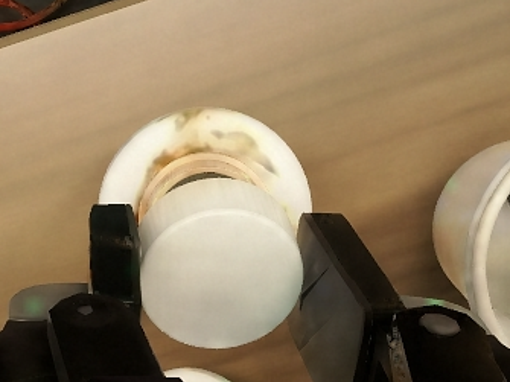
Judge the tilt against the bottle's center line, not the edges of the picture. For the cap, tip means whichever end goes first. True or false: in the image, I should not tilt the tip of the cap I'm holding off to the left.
True
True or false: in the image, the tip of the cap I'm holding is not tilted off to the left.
False
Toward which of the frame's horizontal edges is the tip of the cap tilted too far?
Toward the top edge
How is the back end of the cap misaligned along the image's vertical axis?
Tilted down
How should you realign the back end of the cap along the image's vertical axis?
Tilt it up
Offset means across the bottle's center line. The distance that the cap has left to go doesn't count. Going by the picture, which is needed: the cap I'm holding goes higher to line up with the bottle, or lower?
higher
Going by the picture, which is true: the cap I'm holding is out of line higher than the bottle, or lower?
lower
